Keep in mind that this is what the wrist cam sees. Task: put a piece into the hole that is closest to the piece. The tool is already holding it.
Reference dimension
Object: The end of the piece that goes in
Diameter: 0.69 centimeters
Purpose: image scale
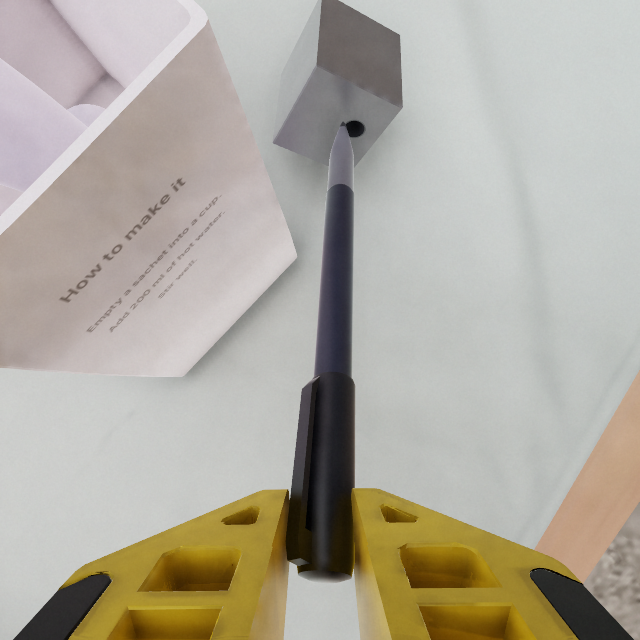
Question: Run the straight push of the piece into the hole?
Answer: Not yet. Swing the piece's back end 11° further from the camera, pivoting on its leading end. Move the piece 4 mm to the right and 6 mm further from the camera. Then push it straight in.
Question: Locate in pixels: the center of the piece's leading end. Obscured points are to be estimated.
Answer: (343, 122)
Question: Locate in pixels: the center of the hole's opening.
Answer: (354, 129)
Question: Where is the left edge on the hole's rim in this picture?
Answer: (343, 129)
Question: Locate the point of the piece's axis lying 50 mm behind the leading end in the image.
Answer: (338, 213)
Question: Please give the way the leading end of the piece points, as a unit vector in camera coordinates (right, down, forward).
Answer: [0.05, -0.79, 0.61]
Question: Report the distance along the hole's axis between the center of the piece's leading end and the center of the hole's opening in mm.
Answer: 3 mm
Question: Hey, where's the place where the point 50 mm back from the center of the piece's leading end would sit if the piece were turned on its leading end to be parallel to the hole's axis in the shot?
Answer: (338, 235)
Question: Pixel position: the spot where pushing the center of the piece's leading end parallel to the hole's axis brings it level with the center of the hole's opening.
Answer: (343, 116)
